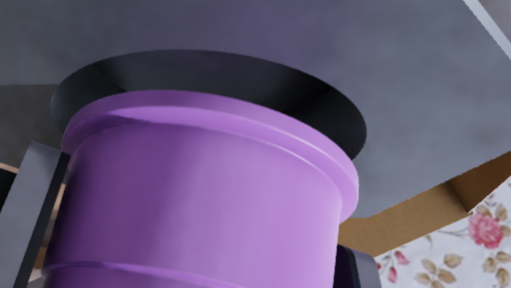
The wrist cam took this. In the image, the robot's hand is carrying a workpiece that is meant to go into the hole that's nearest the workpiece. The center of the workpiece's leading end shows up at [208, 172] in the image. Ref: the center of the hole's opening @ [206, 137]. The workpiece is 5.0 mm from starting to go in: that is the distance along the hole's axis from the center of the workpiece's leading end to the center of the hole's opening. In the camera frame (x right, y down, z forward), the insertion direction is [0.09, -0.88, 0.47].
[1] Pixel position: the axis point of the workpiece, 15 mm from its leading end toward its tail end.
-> [194, 245]
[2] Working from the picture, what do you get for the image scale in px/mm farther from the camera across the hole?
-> 2.1
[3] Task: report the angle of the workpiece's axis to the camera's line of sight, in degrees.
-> 66
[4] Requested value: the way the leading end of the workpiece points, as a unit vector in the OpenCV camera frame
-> [0.18, -0.84, 0.52]
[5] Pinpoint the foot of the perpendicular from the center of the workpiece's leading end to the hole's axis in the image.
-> [204, 161]
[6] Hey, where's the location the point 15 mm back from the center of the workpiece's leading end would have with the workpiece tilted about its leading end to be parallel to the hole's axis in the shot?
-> [201, 247]
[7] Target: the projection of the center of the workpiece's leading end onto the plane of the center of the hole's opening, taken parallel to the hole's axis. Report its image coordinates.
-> [210, 149]
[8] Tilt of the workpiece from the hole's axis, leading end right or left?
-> right
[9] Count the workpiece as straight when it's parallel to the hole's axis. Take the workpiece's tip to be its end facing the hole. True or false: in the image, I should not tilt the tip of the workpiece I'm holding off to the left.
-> False
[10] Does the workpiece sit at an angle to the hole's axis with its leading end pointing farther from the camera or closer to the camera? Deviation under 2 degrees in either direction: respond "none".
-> farther
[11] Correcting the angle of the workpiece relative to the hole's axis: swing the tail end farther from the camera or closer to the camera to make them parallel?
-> farther
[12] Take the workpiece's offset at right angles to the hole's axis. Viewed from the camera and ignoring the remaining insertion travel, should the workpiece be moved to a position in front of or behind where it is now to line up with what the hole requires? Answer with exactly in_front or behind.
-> in_front
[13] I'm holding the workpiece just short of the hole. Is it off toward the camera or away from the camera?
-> It's off away from the camera.
